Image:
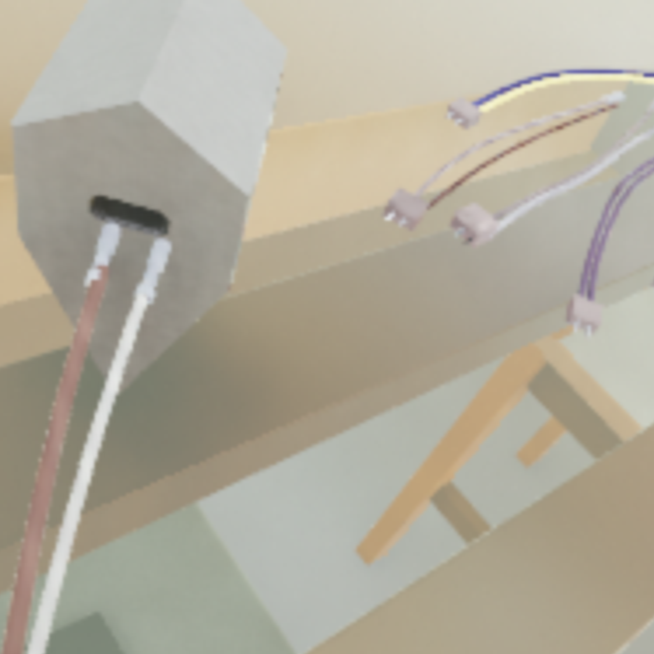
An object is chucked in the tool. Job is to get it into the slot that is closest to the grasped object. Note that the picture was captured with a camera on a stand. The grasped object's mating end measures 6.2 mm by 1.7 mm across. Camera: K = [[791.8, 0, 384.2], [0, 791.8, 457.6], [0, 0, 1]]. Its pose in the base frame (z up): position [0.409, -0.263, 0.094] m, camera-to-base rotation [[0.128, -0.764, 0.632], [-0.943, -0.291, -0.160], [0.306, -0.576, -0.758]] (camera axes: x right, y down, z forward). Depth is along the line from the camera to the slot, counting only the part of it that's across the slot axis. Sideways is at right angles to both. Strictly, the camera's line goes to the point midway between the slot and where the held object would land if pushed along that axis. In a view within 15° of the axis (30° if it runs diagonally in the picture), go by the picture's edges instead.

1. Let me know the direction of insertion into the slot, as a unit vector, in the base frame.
[1.00, 0.09, 0.00]
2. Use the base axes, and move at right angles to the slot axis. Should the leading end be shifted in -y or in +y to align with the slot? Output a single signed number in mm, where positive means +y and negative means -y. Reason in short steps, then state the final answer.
Move right ≈ -1.3 mm, along [0.09, -0.97, -0.21]
Move away from the camera ≈ 0.9 mm, along [-0.02, 0.21, -0.98]
y: -1.3 × -0.97 + 0.9 × 0.21 = 1.4 mm
=> 1.4
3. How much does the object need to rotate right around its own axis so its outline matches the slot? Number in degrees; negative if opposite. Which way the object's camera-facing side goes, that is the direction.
-1
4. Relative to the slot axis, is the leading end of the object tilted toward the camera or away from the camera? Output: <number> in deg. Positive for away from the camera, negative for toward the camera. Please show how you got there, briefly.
If it were straight, the object would be seen about 40° from end-on
It's seen about 46° from end-on
Its back end leans 46 - 40 = 6° away from the camera, so its leading end points toward the camera
=> -6
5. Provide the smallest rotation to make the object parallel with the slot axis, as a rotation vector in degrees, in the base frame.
[-1, 6, -2]
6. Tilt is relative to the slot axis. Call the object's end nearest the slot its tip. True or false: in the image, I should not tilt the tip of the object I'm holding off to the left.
True
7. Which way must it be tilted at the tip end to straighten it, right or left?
right
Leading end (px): [138, 233]
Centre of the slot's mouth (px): [129, 216]
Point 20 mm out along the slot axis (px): [70, 364]
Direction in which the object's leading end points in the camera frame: [0.04, -0.85, 0.52]
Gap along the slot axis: 2.8 mm
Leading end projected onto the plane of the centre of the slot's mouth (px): [145, 215]
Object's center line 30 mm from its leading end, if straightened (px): [40, 492]
